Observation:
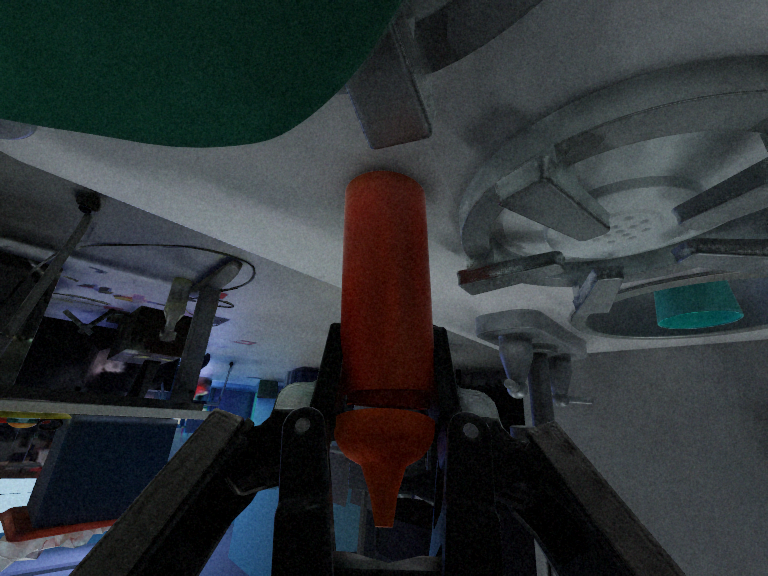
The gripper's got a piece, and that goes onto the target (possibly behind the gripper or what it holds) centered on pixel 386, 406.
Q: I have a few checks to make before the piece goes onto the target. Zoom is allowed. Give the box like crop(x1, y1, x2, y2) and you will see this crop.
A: crop(300, 370, 480, 550)
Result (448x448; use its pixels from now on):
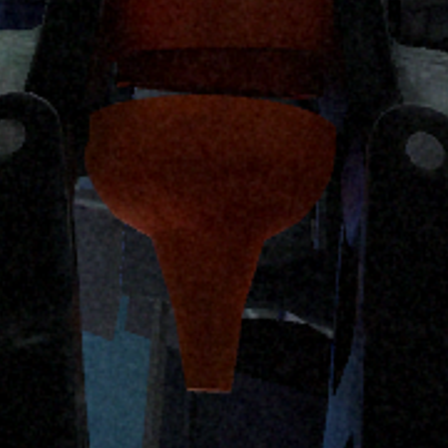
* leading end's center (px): (209, 132)
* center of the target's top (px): (215, 91)
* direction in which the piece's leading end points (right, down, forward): [0.05, -0.80, 0.60]
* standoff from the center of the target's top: 5.4 mm
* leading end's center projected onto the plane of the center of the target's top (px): (211, 90)
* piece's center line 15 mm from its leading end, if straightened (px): (202, 255)

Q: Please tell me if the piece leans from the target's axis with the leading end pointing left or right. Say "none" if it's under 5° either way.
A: none

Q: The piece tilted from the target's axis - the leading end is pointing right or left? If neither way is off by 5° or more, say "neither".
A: neither

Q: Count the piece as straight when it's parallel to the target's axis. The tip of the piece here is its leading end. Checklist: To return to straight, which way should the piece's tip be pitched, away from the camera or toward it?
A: The tip should be pitched 15.7° toward the camera.

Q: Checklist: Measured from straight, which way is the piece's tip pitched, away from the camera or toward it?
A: The tip is pitched 15.7° away from the camera.
